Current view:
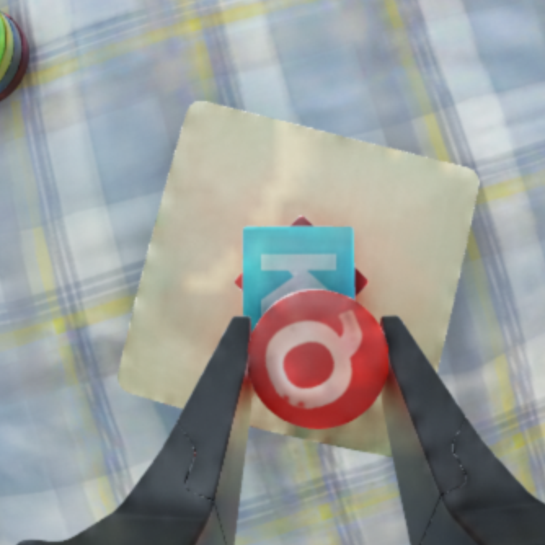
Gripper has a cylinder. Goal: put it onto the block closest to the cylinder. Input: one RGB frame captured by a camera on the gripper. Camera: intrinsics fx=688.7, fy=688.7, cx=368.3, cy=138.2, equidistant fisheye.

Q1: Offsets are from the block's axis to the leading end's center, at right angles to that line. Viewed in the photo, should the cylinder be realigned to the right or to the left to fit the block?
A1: Left

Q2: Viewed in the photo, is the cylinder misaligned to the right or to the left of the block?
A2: Right

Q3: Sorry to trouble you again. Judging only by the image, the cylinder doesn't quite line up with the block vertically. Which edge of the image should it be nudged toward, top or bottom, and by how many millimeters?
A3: Top, 16.8 mm
